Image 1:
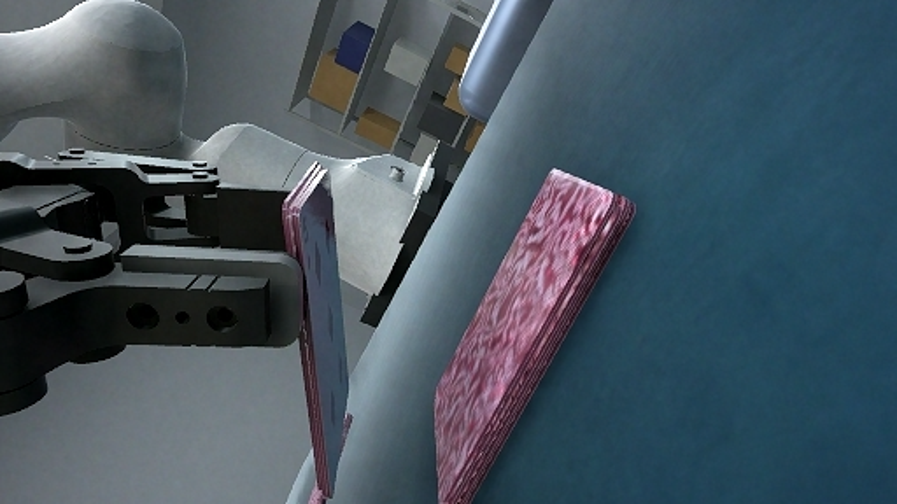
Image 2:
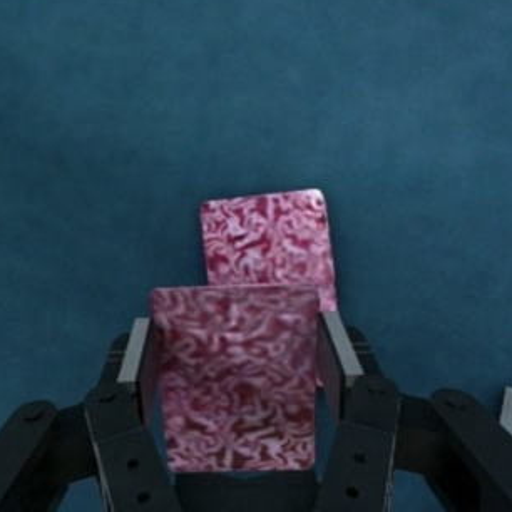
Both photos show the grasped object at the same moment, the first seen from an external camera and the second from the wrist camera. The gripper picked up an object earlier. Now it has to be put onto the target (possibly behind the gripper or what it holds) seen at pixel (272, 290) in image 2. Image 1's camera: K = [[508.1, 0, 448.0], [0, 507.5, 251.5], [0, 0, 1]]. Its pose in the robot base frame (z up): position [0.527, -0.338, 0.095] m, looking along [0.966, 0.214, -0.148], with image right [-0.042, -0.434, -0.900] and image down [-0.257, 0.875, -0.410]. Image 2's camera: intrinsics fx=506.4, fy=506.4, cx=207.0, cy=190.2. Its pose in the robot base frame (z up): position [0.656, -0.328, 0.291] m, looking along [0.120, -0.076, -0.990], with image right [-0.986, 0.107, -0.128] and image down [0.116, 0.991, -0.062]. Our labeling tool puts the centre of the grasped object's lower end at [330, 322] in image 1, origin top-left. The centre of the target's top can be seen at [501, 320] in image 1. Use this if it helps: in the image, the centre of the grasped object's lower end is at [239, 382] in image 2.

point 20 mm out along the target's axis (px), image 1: [437, 292]
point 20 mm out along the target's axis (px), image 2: [271, 296]
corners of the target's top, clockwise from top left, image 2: [199, 201], [324, 187], [348, 384], [219, 393]
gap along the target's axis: 43.2 mm
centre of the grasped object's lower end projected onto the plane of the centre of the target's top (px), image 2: [245, 353]
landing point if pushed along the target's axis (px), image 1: [455, 374]
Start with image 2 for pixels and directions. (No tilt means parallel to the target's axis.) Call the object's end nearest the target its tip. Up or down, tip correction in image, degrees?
Down 26°
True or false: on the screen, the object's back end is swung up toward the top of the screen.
False
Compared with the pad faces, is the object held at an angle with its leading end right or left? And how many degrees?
Hard to tell from this view: probably between 12° left and 26° right. I'd look again from closer, or from another side.
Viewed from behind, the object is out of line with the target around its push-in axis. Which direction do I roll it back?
Counterclockwise
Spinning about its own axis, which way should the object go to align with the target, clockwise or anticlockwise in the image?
It should go anticlockwise.
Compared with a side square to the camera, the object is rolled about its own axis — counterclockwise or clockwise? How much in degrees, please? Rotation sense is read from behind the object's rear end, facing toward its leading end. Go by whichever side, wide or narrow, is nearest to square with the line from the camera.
0°
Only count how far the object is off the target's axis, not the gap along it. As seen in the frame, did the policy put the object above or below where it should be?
Below
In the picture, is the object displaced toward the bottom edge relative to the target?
Yes
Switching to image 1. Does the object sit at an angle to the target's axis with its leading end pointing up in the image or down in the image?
up
